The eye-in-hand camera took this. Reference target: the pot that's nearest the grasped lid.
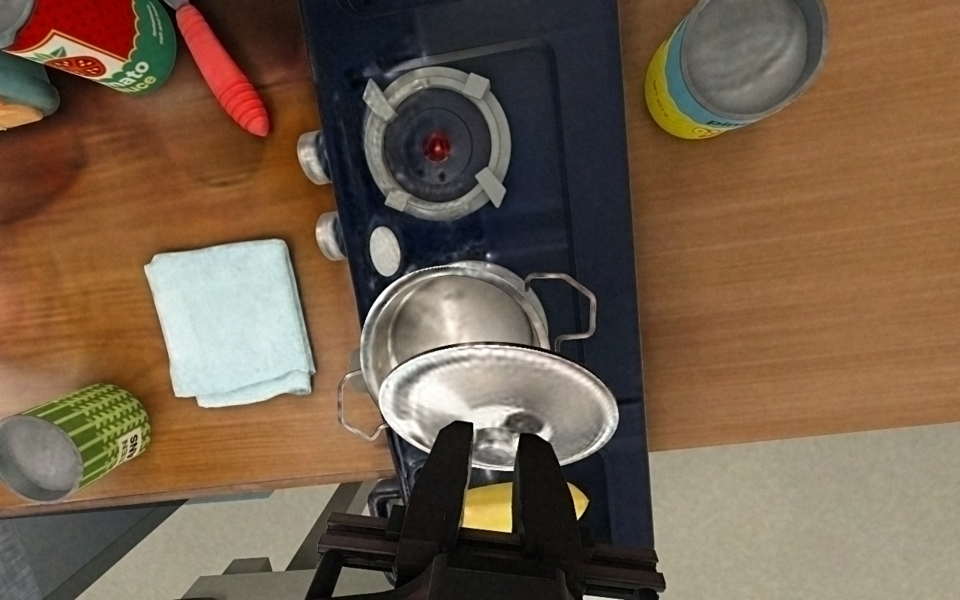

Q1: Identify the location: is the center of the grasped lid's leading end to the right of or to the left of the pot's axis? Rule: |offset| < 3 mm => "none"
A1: Right

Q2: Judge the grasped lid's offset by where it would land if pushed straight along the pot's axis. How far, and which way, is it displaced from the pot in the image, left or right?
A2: 24.0 mm right

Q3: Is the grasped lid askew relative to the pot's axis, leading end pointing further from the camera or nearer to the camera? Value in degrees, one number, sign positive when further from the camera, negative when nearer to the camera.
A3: -33

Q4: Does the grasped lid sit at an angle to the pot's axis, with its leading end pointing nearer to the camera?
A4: Yes

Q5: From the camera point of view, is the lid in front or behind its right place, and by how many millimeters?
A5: Behind, 6.7 mm

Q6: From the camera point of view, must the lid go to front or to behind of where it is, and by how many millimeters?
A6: To front, 6.7 mm
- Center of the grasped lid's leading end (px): [496, 416]
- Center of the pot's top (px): [452, 362]
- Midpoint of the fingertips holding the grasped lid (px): [493, 443]
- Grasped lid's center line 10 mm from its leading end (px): [495, 439]
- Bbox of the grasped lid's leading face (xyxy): [379, 340, 618, 467]
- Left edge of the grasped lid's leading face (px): [379, 398]
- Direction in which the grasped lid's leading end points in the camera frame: [0.09, -0.70, 0.71]
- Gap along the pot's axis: 29.4 mm
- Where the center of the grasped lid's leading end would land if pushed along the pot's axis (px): [498, 386]
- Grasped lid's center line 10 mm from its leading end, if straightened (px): [496, 428]
